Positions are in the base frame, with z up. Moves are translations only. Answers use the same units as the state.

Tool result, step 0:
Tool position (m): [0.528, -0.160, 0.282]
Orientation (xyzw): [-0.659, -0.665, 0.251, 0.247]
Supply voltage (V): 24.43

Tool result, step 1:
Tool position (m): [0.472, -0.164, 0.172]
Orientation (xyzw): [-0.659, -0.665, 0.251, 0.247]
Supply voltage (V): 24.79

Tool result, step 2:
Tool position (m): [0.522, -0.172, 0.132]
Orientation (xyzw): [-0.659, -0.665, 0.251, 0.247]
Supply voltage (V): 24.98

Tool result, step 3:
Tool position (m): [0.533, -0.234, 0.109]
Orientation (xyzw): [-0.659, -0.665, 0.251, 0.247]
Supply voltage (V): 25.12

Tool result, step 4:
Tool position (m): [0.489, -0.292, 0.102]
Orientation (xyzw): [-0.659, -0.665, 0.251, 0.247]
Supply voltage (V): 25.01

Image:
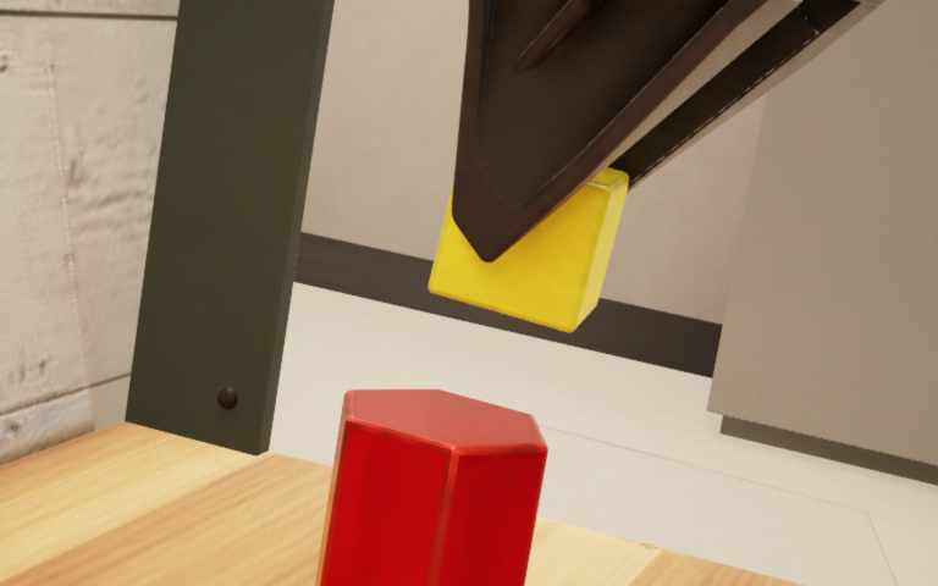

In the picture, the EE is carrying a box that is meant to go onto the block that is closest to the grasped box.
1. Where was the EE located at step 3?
[0.533, -0.234, 0.109]
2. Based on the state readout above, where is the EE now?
[0.489, -0.292, 0.102]
